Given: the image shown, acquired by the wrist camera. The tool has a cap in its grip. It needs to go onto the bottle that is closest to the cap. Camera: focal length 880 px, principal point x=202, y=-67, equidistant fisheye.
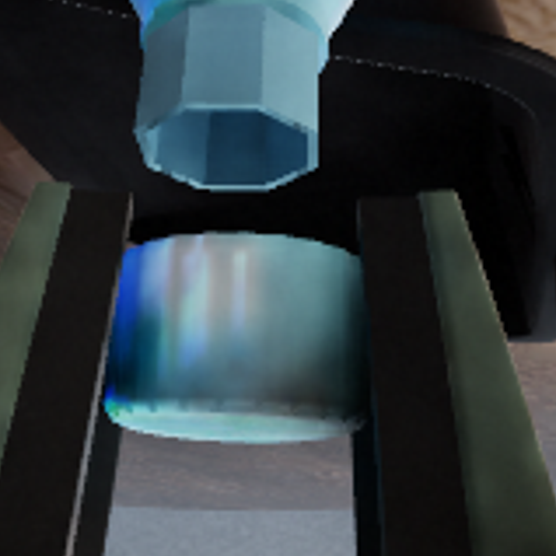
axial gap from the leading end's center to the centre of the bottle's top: 19.5 mm
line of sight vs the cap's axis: 73°
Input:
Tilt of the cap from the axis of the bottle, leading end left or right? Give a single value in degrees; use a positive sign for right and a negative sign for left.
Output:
-1
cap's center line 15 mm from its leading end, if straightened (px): x=234, y=389
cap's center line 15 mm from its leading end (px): x=237, y=391
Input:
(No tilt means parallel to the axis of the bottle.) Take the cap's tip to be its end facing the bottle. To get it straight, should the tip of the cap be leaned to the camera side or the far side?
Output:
Lean it 4° to the far side.
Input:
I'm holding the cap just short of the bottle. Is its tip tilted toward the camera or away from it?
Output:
Toward the camera.
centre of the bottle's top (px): x=228, y=150
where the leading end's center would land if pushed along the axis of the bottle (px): x=249, y=139
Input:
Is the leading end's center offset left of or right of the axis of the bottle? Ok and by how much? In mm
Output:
right, 2.8 mm
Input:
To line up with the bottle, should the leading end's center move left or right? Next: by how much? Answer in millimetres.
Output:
left, 2.8 mm
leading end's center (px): x=242, y=274
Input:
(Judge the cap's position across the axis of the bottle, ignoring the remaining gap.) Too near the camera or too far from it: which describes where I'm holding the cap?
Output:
Too near the camera.
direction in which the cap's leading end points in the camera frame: [0.05, -0.77, 0.63]
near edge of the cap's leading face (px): x=246, y=231
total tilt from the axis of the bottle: 4°
